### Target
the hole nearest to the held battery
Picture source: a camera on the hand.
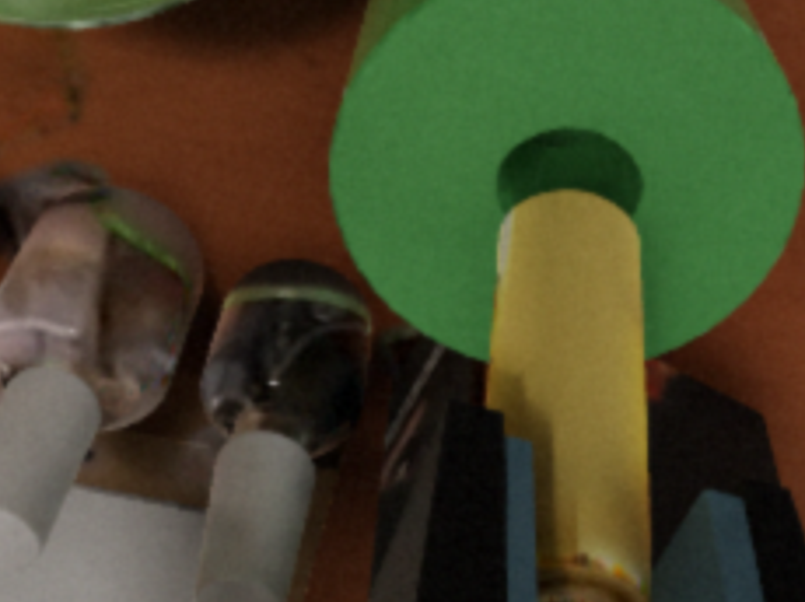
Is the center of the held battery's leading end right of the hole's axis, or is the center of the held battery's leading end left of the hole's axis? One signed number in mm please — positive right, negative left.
-0.6
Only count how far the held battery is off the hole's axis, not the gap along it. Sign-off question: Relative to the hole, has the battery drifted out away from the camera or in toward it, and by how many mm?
In toward the camera, 3.9 mm
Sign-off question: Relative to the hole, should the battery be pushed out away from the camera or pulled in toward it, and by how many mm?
Out away from the camera, 3.9 mm
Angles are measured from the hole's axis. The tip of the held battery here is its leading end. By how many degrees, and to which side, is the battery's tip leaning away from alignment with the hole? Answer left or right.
5 degrees, right
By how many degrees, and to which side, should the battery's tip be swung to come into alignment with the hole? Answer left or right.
5 degrees, left
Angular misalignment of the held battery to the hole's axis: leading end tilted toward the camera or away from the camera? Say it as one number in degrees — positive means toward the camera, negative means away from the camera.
9
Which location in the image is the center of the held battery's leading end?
(569, 235)
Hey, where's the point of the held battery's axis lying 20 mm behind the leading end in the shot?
(565, 379)
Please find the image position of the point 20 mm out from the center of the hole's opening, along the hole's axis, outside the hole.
(579, 279)
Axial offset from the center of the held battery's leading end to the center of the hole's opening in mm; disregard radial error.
17.6 mm
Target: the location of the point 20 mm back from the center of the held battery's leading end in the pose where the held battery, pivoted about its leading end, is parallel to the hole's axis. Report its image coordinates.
(580, 351)
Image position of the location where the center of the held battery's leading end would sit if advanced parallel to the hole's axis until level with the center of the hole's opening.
(561, 157)
